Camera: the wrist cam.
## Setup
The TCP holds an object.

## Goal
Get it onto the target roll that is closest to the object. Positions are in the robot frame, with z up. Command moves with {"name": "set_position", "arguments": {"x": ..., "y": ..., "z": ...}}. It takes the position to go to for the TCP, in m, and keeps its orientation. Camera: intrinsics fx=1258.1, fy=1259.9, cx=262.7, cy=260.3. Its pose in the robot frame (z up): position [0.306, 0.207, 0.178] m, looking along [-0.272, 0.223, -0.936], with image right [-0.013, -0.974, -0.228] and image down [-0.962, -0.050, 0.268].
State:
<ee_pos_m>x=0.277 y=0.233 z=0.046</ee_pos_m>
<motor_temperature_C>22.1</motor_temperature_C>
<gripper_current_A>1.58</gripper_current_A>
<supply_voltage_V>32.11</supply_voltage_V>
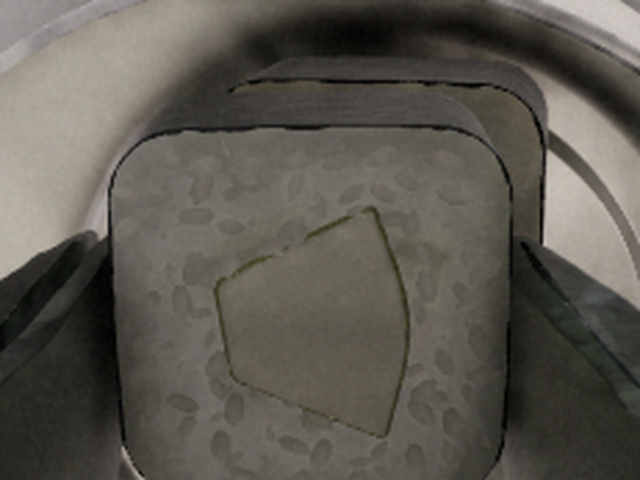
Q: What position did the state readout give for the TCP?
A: x=0.277 y=0.233 z=0.046

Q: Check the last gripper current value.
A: 1.58 A

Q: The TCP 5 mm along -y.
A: {"name": "set_position", "arguments": {"x": 0.277, "y": 0.228, "z": 0.046}}
